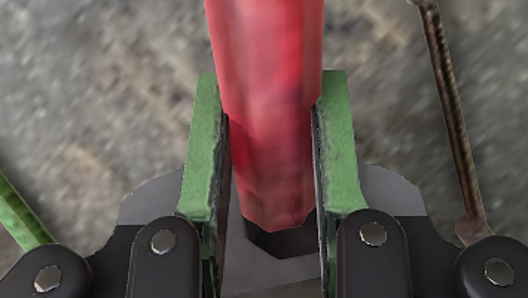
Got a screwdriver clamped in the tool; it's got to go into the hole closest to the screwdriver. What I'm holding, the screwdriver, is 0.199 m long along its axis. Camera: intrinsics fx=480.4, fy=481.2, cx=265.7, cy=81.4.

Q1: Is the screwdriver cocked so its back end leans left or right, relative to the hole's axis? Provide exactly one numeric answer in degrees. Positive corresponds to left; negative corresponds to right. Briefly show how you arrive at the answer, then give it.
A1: Leading end at (278, 199)
50 mm back along its center line: (266, 78)
If it were straight, that would be at (264, 84)
The difference has a component of 3.3 px right
At about 4.45 px/mm, that's 3.3 / 4.45 = 0.7 mm
Its back end leans asin(0.7 / 50) = 1° that way, so its leading end points left
=> -1
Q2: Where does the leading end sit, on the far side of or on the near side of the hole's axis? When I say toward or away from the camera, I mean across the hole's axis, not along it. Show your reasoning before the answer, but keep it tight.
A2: Leading end at (278, 199), hole at (289, 210)
Gap along the axis ≈ 2.0 mm
Pushed straight in, it lands at (278, 202)
Its miss has a component of 9.0 px to the far side
Scale that way ≈ 3.02 px/mm
Offset = 9.0 / 3.02 = 3.0 mm
=> Far side
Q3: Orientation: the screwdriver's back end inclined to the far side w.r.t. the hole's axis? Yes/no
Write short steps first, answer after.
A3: If it were straight, the screwdriver would be seen about 30° from end-on
It's seen about 32° from end-on
Its back end leans 32 - 30 = 2° to the far side, so its leading end points to the near side
=> Yes
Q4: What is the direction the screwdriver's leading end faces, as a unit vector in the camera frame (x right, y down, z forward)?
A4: [0.07, 0.72, 0.69]
